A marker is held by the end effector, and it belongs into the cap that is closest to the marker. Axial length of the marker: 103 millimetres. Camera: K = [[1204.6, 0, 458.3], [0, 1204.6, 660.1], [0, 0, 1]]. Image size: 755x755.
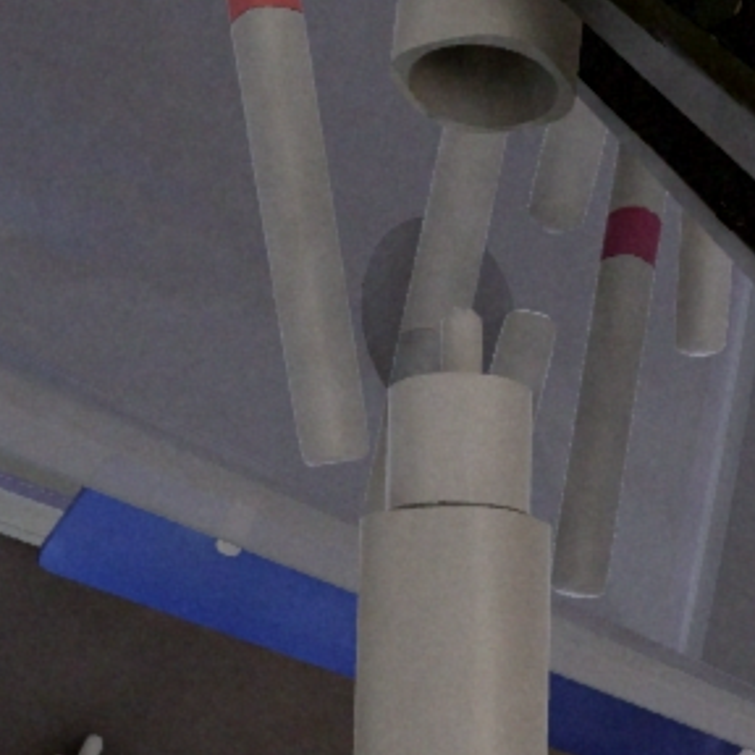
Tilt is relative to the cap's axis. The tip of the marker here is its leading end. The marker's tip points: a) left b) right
a
